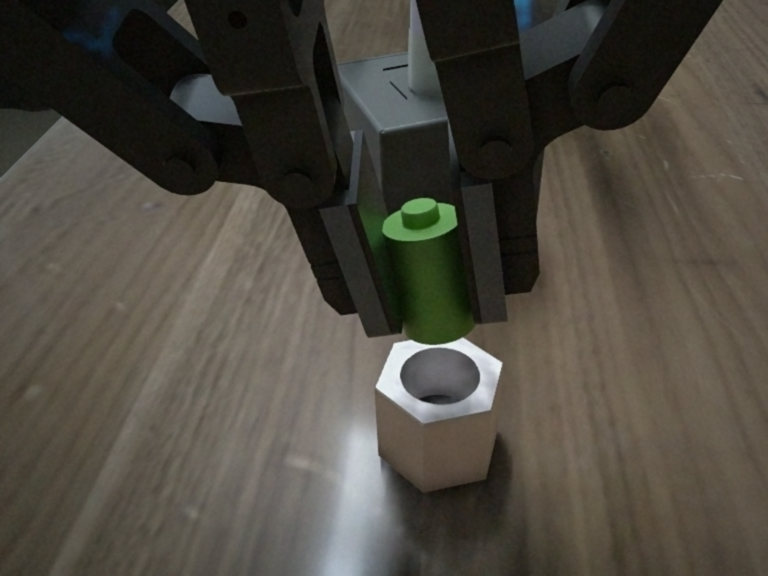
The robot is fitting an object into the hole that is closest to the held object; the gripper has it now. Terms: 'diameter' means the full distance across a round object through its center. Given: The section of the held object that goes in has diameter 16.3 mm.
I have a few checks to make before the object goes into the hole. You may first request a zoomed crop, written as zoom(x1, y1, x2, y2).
zoom(250, 140, 630, 520)
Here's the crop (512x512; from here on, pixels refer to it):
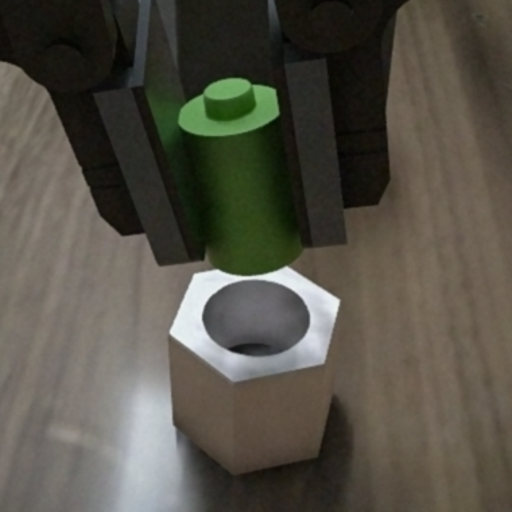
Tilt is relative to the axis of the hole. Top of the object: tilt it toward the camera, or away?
Toward
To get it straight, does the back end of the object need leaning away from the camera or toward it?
Toward the camera
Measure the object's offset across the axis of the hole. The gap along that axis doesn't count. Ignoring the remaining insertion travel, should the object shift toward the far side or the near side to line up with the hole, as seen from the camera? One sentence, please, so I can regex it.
It should shift toward the far side.
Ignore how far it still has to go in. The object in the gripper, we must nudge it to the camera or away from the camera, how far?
Away from the camera, 5 mm.
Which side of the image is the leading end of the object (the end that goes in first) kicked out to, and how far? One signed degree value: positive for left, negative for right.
-9.5°
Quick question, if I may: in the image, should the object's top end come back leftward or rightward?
It should come back 9.5° rightward.
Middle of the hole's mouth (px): (255, 316)
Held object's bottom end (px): (256, 246)
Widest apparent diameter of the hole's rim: 108 px
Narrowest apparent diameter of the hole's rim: 76 px
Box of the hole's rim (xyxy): [201, 279, 310, 356]
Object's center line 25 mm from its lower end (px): (230, 106)
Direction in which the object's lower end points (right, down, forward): [0.19, 0.84, 0.50]
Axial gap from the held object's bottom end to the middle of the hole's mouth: 21 mm
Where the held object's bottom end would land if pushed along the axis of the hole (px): (254, 338)
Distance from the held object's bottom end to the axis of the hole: 5 mm
